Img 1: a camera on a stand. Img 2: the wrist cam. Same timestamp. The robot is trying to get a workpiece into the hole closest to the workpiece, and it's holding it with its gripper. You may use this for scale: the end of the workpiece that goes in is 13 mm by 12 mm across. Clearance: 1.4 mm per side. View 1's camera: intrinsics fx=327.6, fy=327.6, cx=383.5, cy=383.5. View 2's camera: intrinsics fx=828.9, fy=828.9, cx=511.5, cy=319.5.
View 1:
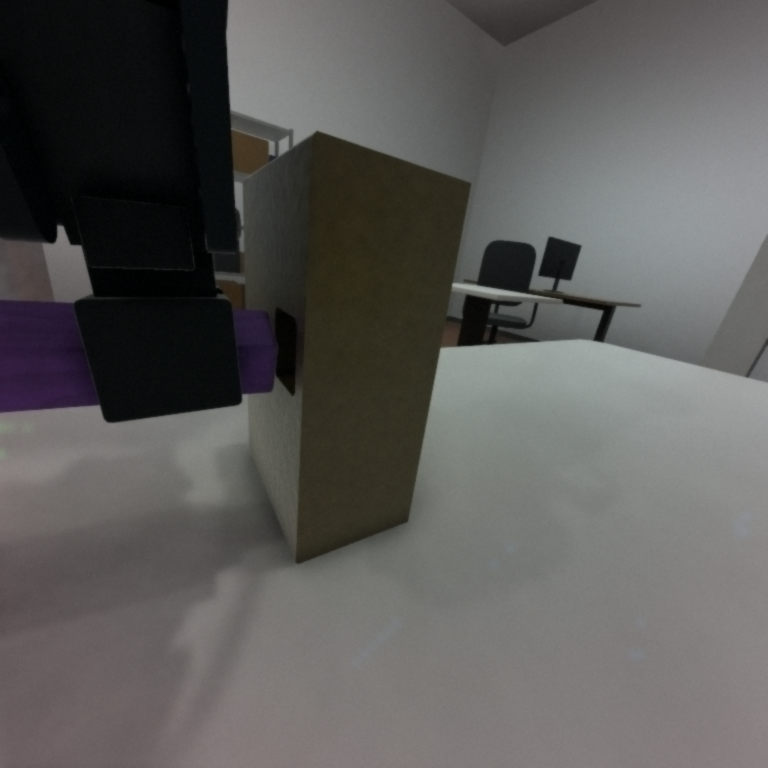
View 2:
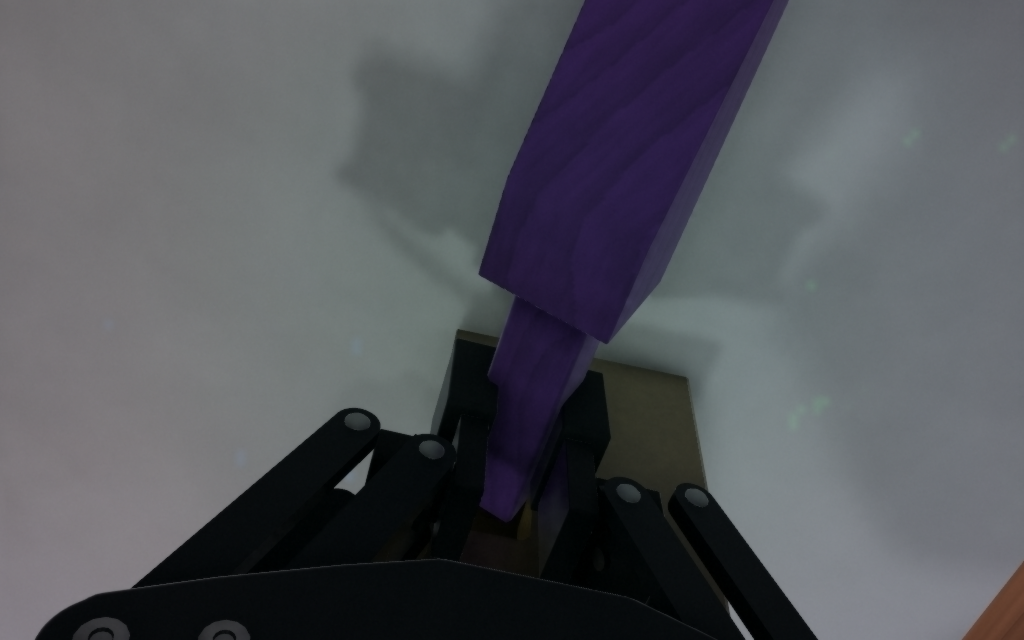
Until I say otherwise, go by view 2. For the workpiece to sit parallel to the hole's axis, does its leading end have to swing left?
no

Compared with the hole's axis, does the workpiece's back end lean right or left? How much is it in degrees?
right, 4°
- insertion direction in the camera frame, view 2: [-0.21, 0.80, 0.57]

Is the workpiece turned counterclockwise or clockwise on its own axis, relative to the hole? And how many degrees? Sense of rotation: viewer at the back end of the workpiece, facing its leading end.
clockwise, 24°

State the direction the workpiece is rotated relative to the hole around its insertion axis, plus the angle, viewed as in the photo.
clockwise, 24°
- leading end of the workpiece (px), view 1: [271, 352]
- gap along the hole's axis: 2.7 mm
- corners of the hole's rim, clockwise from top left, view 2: [455, 458], [534, 474], [530, 541], [443, 524]
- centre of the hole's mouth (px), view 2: [491, 498]
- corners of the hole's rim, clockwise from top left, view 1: [275, 305], [297, 319], [294, 399], [274, 374]

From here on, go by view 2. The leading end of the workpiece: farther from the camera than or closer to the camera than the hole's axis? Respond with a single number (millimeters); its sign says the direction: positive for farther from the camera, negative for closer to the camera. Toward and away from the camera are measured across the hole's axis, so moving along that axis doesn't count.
0.3
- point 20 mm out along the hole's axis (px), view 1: [169, 354]
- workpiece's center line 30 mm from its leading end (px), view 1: [74, 355]
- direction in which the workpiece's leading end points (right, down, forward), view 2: [-0.27, 0.78, 0.56]
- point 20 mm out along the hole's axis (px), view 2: [515, 414]
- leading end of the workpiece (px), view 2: [494, 486]
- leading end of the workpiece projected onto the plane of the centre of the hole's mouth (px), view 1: [284, 351]
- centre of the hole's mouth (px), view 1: [284, 350]
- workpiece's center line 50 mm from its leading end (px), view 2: [587, 245]

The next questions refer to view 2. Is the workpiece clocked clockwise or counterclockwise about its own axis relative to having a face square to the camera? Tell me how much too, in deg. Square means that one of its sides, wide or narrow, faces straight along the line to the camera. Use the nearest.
clockwise, 14°
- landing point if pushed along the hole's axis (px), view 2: [491, 497]
